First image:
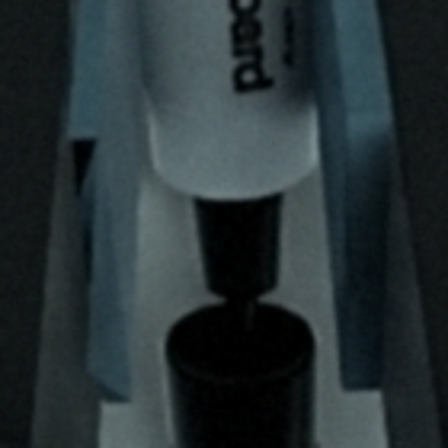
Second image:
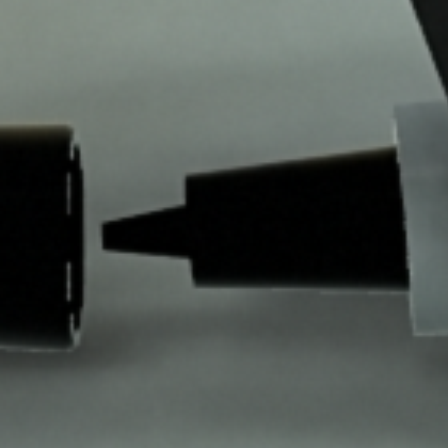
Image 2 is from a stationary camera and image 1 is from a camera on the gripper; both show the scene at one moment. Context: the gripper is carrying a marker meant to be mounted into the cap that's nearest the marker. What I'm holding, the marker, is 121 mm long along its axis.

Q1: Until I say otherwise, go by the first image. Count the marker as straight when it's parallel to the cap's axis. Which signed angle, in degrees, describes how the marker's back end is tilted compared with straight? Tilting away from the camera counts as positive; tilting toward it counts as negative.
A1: -4.9°
